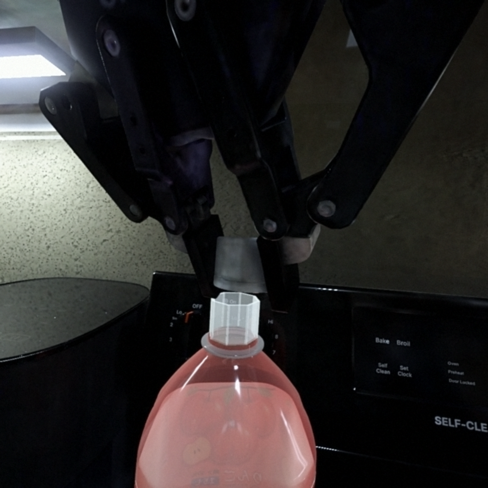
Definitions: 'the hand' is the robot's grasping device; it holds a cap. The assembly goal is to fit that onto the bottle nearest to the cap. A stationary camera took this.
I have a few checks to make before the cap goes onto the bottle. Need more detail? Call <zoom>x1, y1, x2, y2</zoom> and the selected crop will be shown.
<zoom>200, 230, 340, 370</zoom>
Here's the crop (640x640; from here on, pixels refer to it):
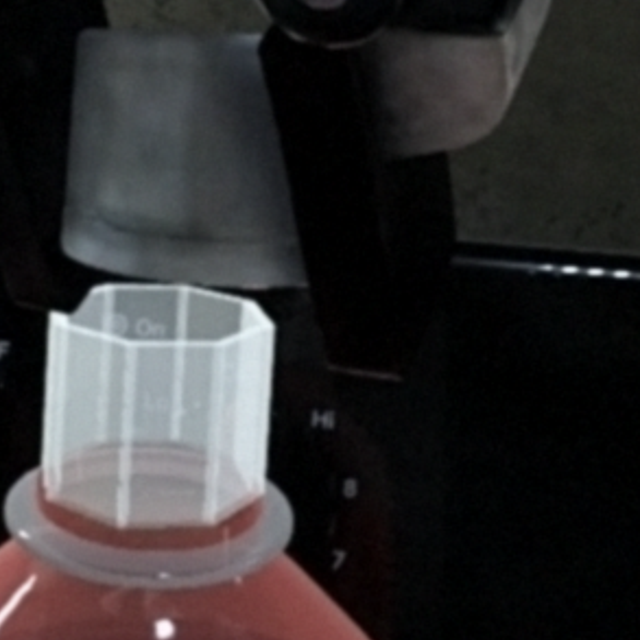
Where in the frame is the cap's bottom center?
(212, 255)
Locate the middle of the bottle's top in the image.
(161, 311)
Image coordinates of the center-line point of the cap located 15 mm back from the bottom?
(219, 111)
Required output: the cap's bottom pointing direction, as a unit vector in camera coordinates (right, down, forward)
[-0.05, 1.00, 0.02]
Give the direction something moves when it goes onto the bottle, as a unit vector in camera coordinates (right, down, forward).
[-0.06, 1.00, 0.04]
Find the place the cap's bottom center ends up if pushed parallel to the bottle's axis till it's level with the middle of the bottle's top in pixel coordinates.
(207, 341)
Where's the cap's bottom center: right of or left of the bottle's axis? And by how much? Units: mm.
5.2 mm right
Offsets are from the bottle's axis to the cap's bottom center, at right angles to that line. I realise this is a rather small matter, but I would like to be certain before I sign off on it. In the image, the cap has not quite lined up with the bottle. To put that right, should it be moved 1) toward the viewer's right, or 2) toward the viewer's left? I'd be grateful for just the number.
2
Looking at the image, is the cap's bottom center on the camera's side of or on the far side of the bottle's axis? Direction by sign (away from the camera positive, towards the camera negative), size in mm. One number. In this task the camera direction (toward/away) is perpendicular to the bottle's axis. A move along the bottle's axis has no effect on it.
-11.1
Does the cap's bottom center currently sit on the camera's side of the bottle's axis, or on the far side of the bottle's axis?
camera's side
